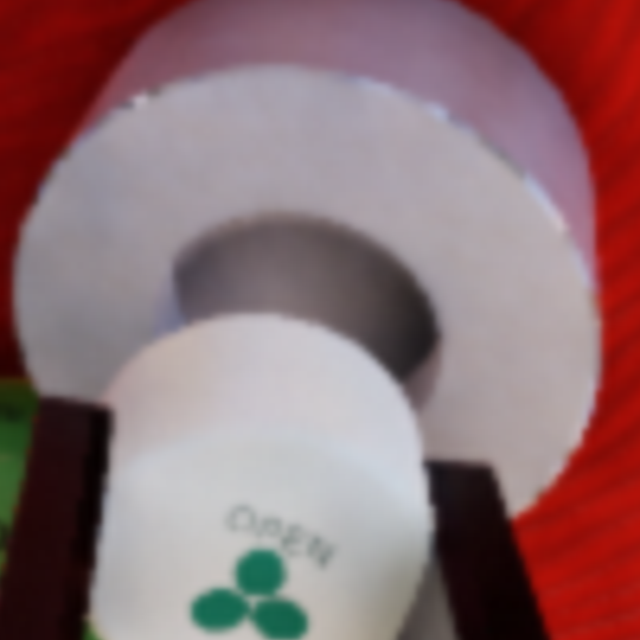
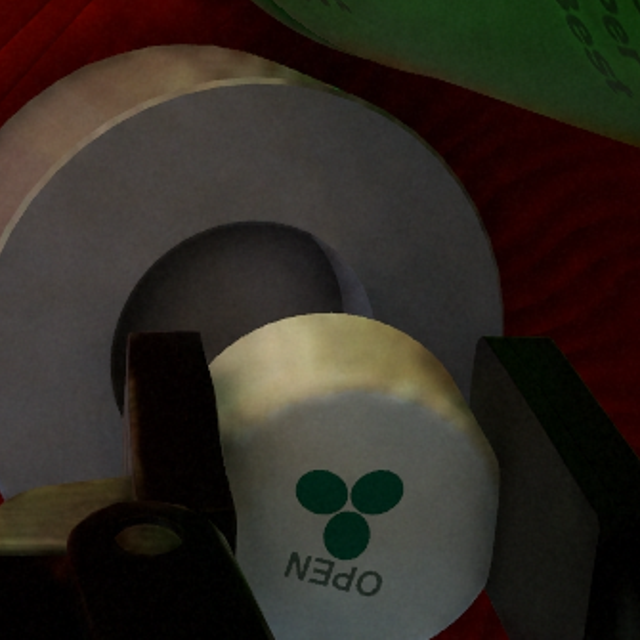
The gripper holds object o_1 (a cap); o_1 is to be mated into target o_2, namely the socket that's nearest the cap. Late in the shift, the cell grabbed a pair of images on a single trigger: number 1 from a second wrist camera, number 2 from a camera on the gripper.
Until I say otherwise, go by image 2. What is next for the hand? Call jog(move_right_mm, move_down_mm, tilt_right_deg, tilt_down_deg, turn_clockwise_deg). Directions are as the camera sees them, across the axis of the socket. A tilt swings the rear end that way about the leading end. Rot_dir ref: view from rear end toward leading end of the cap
jog(-0.7, -2.9, 11, -4, 0)
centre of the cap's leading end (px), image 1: x=253, y=450
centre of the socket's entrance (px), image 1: x=293, y=340
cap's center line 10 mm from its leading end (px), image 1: x=255, y=521
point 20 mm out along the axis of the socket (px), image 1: x=260, y=459
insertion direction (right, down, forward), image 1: [0.22, -0.39, 0.89]
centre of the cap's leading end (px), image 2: x=319, y=448
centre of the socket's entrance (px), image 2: x=245, y=355
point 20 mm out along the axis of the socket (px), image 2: x=304, y=412
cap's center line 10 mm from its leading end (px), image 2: x=335, y=492
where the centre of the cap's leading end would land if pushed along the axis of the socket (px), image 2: x=250, y=380
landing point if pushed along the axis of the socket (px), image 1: x=291, y=316

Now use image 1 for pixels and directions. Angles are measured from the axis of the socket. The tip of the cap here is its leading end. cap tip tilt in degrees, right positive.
-11
